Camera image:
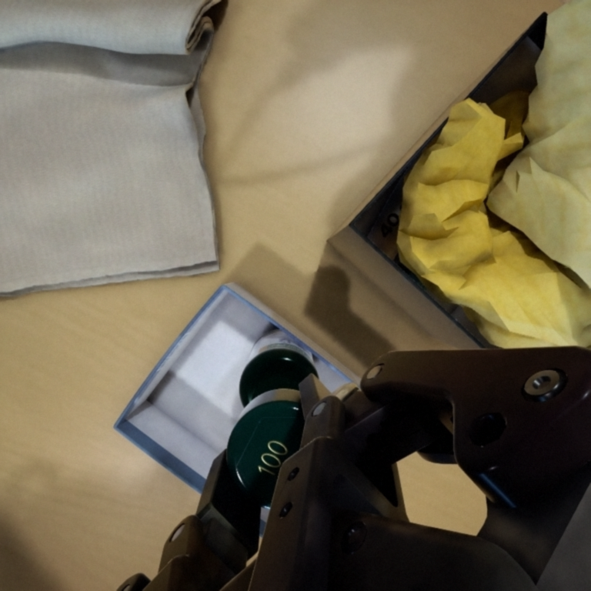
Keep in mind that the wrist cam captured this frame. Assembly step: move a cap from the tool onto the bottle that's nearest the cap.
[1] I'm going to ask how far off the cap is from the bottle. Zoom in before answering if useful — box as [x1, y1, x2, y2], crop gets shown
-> [190, 330, 390, 530]
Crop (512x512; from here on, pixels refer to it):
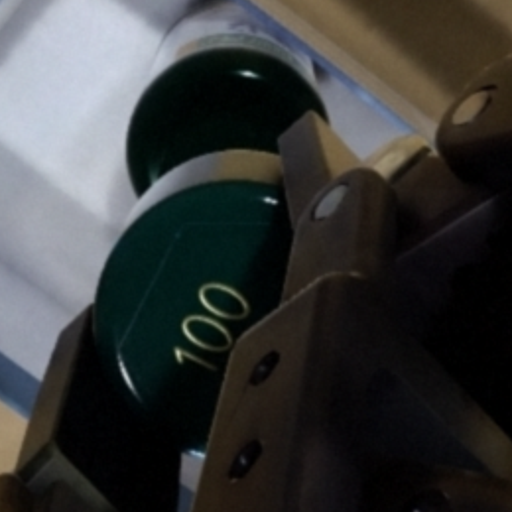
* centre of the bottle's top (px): (228, 189)
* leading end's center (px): (241, 274)
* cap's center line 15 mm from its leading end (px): (236, 319)
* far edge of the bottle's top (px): (226, 259)
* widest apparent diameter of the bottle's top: 145 px
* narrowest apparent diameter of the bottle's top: 140 px
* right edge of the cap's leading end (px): (369, 278)
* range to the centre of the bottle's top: 21.7 cm
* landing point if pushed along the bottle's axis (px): (241, 154)

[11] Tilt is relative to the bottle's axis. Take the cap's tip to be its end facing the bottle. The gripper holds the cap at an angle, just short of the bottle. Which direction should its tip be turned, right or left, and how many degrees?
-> Left, 3 degrees

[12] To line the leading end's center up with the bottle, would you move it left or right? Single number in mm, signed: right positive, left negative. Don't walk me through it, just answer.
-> -2.7

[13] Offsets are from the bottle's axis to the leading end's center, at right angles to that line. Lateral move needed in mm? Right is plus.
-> -2.7 mm

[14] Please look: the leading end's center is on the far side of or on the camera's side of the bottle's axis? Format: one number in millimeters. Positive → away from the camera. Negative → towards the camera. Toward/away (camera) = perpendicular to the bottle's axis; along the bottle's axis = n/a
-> -7.7

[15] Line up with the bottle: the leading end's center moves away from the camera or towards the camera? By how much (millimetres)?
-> away, 7.7 mm
